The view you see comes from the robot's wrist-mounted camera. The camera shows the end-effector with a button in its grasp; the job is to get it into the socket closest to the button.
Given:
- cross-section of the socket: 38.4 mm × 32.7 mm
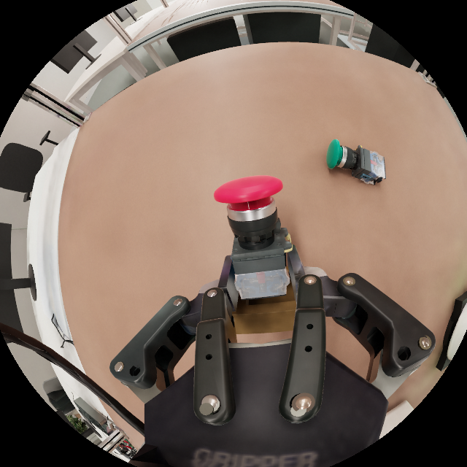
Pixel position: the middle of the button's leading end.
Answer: [263, 285]

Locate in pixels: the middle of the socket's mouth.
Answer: [270, 287]

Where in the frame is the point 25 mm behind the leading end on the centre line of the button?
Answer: [259, 260]

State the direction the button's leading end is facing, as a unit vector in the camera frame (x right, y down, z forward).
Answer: [0.20, 0.87, 0.45]

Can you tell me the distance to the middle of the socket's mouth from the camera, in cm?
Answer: 14.3 cm

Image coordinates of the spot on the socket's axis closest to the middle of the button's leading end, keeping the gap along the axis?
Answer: [269, 282]

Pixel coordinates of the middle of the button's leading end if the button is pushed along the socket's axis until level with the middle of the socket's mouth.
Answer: [263, 291]

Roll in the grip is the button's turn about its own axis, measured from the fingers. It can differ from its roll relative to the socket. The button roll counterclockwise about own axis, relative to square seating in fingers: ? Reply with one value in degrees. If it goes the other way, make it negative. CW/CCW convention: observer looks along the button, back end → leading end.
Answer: 1

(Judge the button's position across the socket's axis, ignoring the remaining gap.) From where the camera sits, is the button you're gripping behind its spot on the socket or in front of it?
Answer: In front

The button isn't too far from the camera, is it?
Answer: No, it isn't.

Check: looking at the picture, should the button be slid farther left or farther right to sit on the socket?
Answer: Farther right

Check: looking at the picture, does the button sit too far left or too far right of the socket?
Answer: Too far left

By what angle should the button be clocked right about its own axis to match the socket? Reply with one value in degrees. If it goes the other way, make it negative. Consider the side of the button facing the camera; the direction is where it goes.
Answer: -2

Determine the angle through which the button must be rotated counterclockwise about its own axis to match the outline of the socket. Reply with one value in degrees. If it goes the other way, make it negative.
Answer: -2

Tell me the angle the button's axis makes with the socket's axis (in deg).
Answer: 1
